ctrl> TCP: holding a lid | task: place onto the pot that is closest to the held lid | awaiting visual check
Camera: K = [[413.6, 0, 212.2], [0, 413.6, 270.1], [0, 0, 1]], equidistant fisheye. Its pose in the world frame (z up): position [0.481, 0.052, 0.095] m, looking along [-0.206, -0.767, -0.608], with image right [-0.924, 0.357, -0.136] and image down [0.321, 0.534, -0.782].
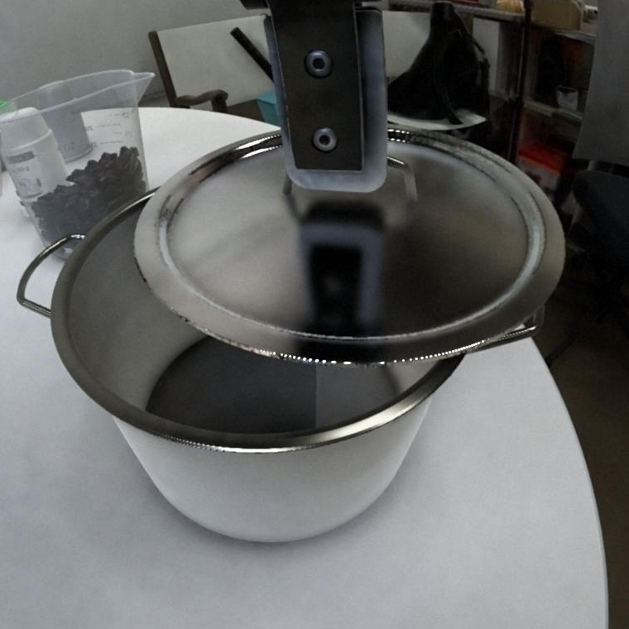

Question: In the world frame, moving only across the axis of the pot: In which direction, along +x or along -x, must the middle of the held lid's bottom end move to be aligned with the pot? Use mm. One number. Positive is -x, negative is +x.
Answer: -23.1
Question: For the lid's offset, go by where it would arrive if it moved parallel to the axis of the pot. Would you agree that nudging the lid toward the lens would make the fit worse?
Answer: No
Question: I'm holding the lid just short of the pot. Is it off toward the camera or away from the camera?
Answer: It's off away from the camera.
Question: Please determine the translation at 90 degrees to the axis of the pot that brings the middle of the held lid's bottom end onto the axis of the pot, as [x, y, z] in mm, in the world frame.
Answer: [23.1, -0.6, 0.0]
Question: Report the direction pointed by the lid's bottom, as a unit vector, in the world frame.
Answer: [-0.05, 0.03, -1.00]
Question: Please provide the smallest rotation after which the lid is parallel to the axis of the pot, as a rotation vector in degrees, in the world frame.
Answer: [-2, -3, 0]
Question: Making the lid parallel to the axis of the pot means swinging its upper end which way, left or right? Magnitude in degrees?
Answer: Right, 3°
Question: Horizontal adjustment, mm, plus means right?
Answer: -20.0 mm
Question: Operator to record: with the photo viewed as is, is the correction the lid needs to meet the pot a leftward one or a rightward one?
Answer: Leftward
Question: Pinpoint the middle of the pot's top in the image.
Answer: [261, 248]
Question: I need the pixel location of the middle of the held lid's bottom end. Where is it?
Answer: [348, 203]
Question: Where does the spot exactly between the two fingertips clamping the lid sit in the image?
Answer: [343, 177]
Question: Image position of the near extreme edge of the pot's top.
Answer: [227, 453]
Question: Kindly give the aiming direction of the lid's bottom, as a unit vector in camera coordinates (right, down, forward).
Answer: [0.19, 0.78, 0.59]
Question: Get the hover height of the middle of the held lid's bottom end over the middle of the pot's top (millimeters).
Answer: 4.7 mm
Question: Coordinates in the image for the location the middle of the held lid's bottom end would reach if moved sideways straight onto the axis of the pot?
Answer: [260, 230]
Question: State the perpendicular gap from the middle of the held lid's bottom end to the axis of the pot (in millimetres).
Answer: 23.1 mm
